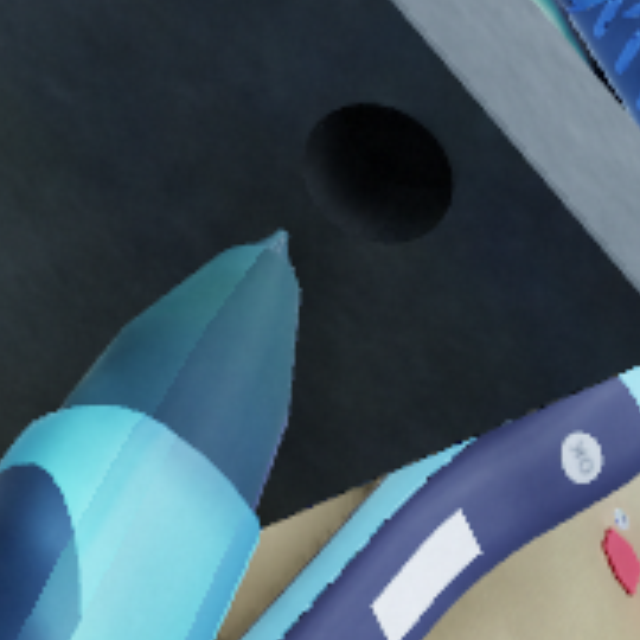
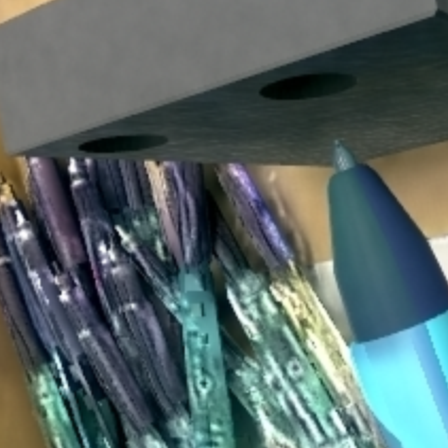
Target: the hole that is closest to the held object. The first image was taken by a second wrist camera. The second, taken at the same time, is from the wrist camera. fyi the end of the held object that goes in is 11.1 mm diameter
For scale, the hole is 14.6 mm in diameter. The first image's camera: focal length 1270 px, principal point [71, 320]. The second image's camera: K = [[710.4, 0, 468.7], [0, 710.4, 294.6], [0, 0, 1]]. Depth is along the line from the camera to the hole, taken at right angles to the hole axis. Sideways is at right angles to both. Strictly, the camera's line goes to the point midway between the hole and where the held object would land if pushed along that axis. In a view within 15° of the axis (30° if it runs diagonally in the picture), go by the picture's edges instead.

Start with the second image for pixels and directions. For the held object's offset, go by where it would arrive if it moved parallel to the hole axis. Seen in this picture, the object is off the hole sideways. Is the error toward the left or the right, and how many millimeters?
Toward the right, 2.6 mm
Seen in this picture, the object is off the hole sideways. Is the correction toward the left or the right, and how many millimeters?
Toward the left, 2.6 mm
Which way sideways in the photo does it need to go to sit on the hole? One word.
left
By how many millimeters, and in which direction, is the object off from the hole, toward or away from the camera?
6.7 mm away from the camera
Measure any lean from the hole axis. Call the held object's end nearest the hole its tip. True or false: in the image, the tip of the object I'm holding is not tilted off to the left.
False
